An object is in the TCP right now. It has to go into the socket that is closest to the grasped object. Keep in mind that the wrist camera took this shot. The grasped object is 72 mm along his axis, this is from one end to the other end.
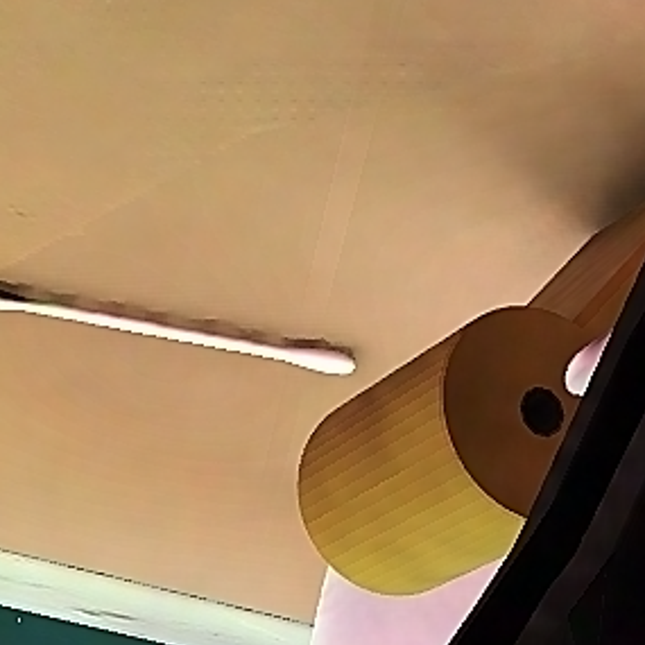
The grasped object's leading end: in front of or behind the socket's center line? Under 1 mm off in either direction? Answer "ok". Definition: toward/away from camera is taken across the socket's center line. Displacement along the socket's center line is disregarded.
In front

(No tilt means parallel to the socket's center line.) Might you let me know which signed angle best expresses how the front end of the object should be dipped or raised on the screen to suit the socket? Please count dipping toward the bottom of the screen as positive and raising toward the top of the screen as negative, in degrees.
-10°

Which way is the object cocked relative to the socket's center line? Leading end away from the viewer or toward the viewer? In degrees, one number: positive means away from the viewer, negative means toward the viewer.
3

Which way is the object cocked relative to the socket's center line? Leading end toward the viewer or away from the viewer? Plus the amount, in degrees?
Away, 3°

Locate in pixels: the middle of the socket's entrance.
(542, 411)

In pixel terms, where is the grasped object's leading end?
(573, 386)

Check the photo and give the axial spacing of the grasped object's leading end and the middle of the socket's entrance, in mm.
17.6 mm

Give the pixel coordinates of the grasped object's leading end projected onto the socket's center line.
(630, 363)

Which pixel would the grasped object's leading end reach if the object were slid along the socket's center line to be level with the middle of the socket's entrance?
(485, 435)
